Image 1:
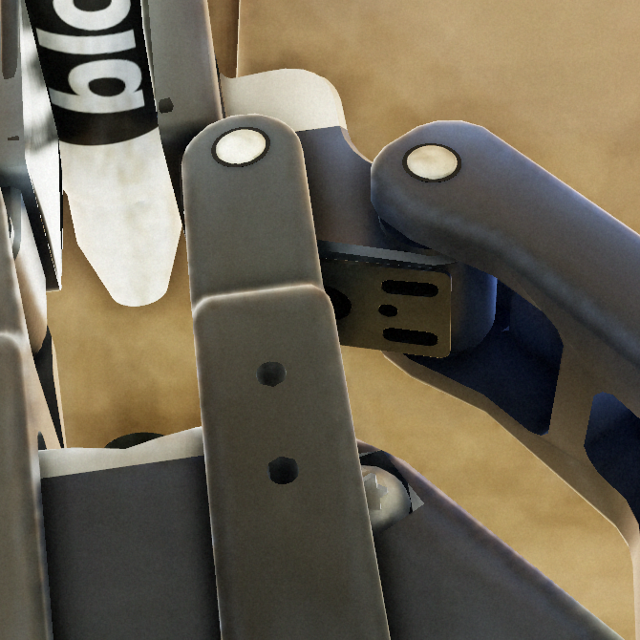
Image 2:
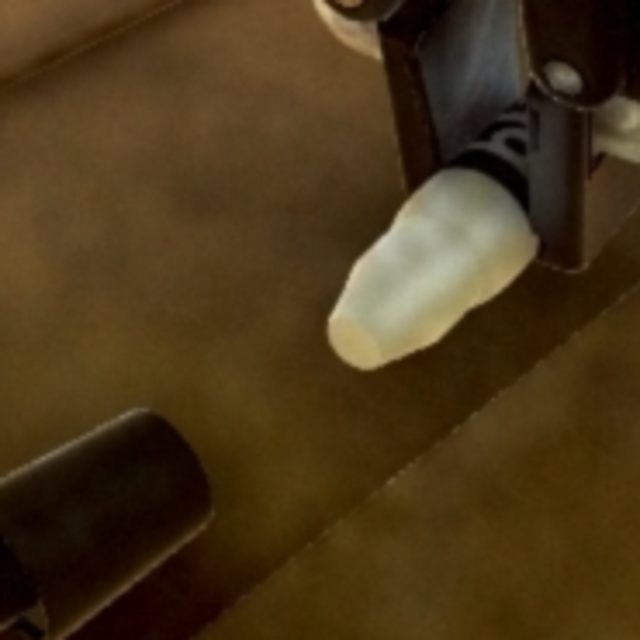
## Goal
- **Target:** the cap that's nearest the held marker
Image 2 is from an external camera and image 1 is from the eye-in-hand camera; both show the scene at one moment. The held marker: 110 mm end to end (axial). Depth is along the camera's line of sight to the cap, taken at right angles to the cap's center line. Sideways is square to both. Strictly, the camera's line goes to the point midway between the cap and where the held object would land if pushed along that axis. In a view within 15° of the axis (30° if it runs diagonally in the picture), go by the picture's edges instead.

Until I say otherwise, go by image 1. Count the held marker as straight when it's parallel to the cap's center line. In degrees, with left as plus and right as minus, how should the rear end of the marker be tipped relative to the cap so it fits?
-10.3°
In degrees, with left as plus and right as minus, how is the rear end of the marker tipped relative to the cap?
+10.3°
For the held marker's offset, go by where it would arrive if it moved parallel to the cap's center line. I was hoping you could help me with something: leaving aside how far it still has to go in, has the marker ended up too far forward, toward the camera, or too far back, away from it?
back
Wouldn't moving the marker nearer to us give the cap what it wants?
Yes
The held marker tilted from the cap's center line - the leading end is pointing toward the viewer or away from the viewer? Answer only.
away
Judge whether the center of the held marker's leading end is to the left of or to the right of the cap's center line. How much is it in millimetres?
left, 2.5 mm
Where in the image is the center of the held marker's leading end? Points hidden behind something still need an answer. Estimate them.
(139, 288)
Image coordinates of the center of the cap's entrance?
(146, 465)
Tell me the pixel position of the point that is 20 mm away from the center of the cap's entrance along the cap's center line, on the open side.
(153, 360)
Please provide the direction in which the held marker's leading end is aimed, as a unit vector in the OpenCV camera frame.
[0.15, 0.79, 0.59]
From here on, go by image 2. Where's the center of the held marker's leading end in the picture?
(353, 343)
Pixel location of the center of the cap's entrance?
(169, 467)
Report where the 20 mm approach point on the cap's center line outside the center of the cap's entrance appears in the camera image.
(300, 383)
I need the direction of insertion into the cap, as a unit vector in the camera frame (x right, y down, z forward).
[-0.76, 0.45, -0.48]
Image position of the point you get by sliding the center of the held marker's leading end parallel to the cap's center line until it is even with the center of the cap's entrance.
(157, 468)
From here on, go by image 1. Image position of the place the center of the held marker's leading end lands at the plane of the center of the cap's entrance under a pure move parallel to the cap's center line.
(130, 456)
